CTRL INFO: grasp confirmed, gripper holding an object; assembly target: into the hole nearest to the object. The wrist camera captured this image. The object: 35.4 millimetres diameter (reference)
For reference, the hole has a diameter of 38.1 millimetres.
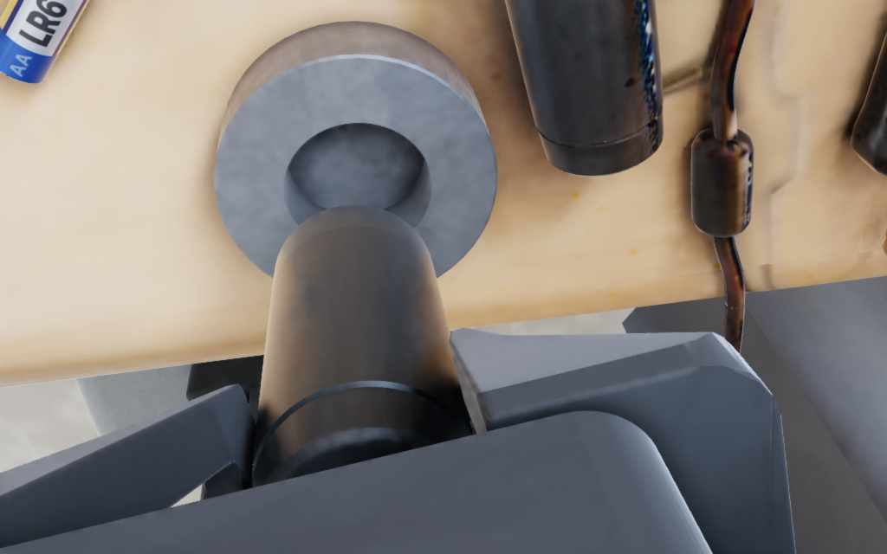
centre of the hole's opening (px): x=358, y=190
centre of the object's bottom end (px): x=354, y=279
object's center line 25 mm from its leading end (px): x=358, y=328
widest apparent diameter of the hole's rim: 148 px
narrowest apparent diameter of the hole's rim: 127 px
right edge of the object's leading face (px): x=433, y=274
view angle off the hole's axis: 30 deg
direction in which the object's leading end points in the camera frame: [-0.12, -0.39, 0.92]
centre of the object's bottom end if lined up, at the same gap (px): x=365, y=277
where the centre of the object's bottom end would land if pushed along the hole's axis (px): x=349, y=191
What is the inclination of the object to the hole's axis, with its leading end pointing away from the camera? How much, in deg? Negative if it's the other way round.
13
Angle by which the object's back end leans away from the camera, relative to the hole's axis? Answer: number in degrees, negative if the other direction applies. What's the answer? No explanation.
-13
